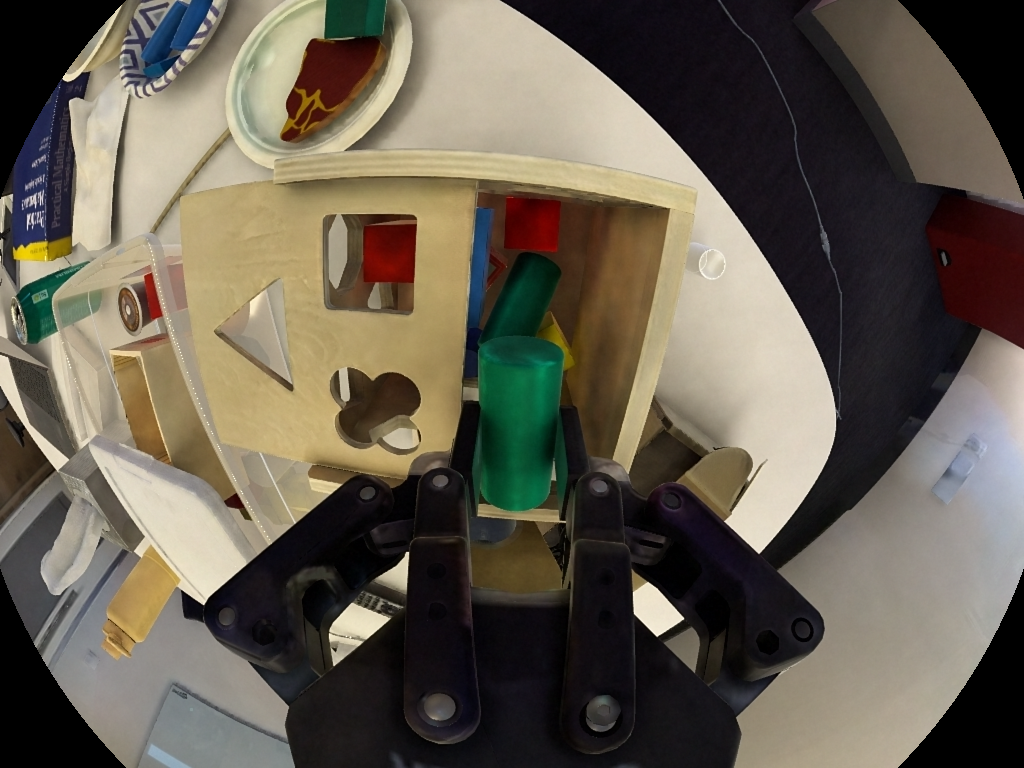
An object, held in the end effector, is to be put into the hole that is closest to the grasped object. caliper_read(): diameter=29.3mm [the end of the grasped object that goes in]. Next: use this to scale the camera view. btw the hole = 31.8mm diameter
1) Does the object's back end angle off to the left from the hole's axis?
Yes
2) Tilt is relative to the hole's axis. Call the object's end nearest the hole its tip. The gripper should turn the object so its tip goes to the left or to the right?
So the tip goes to the left.
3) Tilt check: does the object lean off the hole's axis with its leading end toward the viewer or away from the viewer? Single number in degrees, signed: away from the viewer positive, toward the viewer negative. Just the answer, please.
0
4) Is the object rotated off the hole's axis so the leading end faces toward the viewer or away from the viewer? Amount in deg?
0 degrees
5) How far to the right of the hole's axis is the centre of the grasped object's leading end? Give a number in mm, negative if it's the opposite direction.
11.4
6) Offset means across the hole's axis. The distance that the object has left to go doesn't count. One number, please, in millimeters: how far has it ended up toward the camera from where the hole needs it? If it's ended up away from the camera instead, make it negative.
+15.7 mm
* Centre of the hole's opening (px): (485, 519)
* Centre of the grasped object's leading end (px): (515, 487)
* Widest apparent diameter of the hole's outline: 62 px
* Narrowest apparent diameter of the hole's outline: 45 px
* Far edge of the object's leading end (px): (516, 465)
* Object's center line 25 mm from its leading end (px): (517, 437)
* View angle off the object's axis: 48 degrees
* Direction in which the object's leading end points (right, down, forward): [-0.03, 0.90, 0.44]
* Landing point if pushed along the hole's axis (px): (505, 545)
